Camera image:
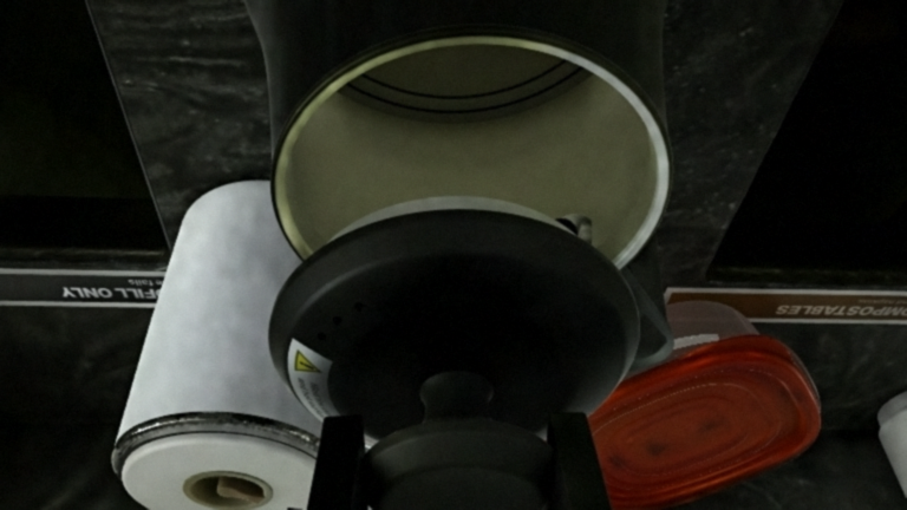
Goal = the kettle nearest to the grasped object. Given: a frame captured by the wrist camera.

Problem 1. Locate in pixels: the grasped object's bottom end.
(453, 308)

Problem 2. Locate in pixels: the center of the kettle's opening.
(471, 208)

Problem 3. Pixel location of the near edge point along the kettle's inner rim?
(467, 44)

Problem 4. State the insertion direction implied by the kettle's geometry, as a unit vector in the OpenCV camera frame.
[-0.03, -0.75, 0.67]

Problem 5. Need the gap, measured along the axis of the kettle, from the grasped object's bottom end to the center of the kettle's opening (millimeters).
4.2 mm

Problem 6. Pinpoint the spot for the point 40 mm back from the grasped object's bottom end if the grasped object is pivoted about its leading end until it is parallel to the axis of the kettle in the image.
(458, 473)

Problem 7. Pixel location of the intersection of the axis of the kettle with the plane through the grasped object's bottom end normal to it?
(472, 223)

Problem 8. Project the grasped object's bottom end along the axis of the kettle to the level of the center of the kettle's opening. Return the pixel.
(452, 294)

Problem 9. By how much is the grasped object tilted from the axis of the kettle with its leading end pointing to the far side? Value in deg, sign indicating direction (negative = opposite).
3

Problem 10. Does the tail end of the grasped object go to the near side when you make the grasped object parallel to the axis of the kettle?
No

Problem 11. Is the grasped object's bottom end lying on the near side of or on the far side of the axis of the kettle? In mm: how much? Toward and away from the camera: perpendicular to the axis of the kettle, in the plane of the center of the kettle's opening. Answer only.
Far side, 27.9 mm

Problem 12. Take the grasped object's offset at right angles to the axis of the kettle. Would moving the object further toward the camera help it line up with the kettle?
Yes

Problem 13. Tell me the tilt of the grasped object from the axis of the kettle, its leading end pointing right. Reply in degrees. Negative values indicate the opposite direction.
0
